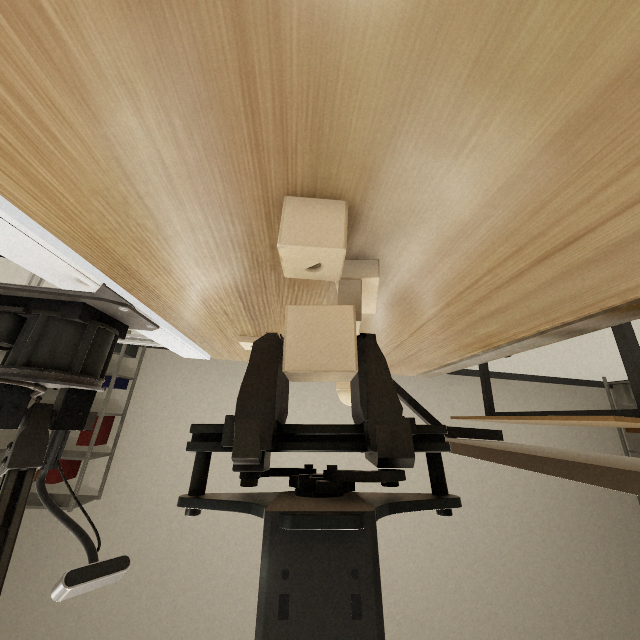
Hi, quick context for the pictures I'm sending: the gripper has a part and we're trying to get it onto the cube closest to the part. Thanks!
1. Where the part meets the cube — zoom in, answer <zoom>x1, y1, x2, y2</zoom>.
<zoom>190, 170, 410, 390</zoom>
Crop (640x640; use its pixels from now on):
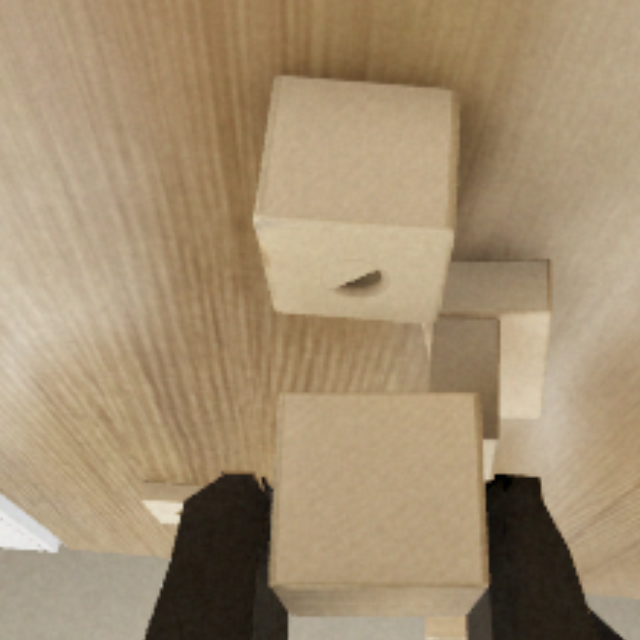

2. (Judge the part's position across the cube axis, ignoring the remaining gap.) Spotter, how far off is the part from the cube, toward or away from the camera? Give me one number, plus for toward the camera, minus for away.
-7.2 mm

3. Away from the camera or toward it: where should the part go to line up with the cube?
Toward it

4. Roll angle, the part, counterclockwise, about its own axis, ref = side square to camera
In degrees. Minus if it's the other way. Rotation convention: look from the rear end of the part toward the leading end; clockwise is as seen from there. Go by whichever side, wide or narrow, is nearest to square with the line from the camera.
0

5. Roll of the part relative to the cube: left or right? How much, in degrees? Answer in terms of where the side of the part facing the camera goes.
left, 1°

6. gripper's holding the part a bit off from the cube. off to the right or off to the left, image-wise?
to the right

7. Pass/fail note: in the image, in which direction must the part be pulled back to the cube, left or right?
Left

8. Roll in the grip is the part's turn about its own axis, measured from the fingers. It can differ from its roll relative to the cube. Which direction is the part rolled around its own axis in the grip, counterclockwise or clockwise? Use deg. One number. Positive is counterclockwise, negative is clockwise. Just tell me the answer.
1

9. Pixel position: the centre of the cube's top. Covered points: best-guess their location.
(354, 279)

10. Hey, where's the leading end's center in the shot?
(379, 426)

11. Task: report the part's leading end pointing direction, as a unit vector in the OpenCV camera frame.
[0.00, -0.94, 0.35]

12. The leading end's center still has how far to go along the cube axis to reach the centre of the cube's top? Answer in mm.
23.7 mm

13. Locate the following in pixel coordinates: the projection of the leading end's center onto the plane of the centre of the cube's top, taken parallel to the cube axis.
(388, 303)
